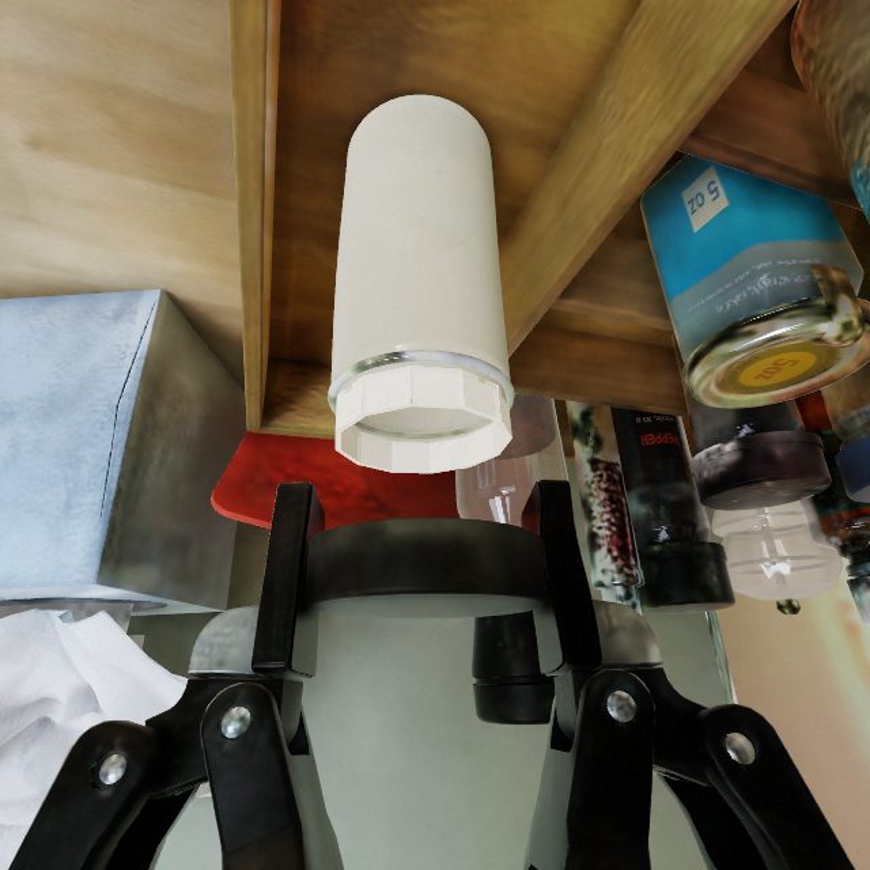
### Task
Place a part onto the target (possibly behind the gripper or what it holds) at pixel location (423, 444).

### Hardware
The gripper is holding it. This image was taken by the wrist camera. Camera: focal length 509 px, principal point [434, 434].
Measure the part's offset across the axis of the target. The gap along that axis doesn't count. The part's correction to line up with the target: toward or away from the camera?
Away
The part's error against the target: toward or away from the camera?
Toward
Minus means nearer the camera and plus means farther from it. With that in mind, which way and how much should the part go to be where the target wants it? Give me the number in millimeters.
+6.4 mm
